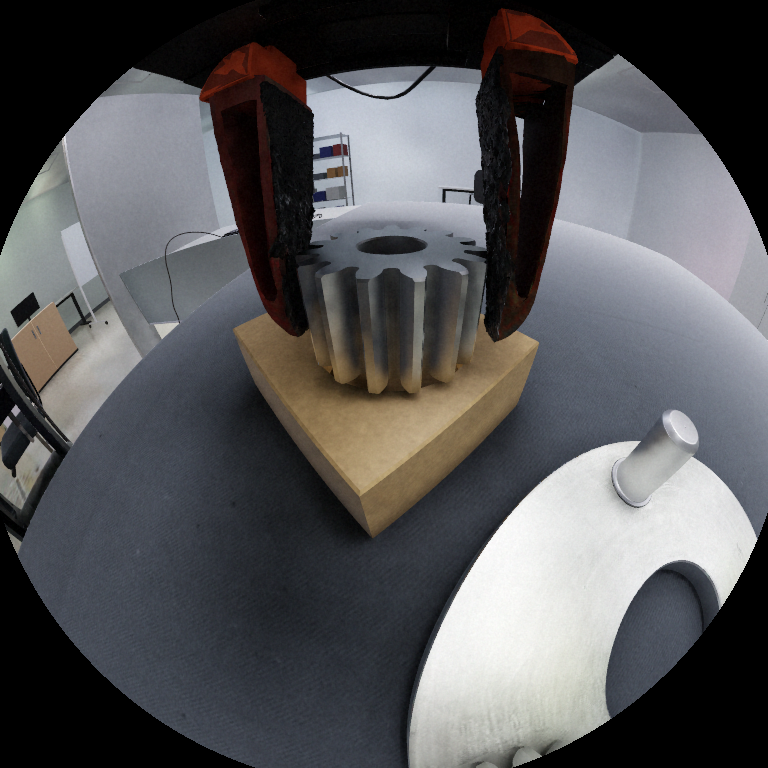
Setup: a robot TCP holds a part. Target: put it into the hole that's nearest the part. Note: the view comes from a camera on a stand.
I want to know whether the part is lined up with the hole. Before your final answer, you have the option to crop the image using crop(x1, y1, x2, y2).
crop(260, 160, 560, 460)
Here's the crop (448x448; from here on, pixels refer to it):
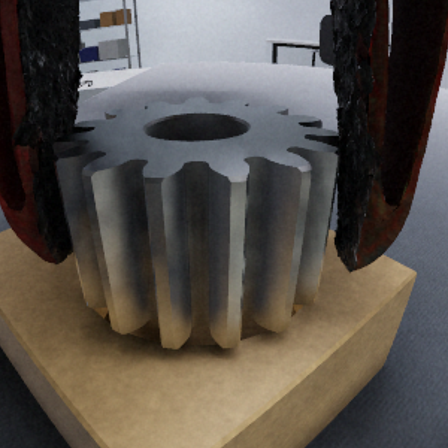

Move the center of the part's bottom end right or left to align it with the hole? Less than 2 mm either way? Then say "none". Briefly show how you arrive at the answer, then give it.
Leading end at (200, 265), hole at (198, 265)
Gap along the axis ≈ 2.1 mm
Pushed straight in, it lands at (200, 274)
Its miss has a component of 1.7 px right
Scale that way ≈ 5.46 px/mm
Offset = 1.7 / 5.46 = 0.3 mm
Answer: none

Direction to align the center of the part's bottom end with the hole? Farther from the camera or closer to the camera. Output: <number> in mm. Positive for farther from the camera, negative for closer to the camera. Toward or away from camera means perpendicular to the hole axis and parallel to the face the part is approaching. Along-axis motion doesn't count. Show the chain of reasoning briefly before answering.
Leading end at (200, 265), hole at (198, 265)
Gap along the axis ≈ 2.1 mm
Pushed straight in, it lands at (200, 274)
Its miss has a component of 9.9 px closer to the camera
Scale that way ≈ 3.05 px/mm
Offset = 9.9 / 3.05 = 3.2 mm
Answer: 3.2
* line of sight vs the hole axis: 57 degrees
